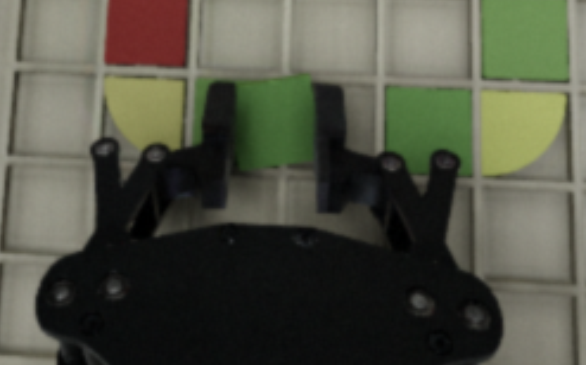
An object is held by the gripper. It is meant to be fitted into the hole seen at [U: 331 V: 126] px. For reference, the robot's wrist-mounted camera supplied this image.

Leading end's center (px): [274, 120]
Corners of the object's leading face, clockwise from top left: [224, 86], [310, 72], [324, 154], [240, 166]
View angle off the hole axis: 5.2°
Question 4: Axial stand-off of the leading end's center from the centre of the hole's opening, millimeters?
Hard to tell from nearly end-on: probably 0 to 18 mm. A side view would settle it.
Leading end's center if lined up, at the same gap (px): [333, 127]
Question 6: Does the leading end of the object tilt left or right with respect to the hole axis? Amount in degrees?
Unclear from this view: probably between 22.0° left and 23.0° right. I'd look again from closer, or from another side.
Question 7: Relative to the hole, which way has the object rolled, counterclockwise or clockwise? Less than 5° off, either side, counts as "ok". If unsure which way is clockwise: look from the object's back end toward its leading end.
Counterclockwise
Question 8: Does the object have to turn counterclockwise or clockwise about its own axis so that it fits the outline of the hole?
Clockwise
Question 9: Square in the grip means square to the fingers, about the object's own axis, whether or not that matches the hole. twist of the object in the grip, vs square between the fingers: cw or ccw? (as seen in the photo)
ccw
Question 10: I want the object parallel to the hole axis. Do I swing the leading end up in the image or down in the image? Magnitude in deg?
Can't tell exactly from this view: somewhere between 10.0° down and 55.0° down. A closer look or another angle would help.
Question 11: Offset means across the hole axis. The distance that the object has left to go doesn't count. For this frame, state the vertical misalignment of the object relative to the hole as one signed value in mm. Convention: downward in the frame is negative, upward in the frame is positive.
+2.1 mm
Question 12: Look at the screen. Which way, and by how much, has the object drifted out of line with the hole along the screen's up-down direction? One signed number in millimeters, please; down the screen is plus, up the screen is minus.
-2.1 mm
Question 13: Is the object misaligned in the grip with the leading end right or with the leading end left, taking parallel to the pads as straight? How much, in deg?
Hard to tell from this view: probably between 15.0° left and 30.0° right. A closer look or another angle would help.
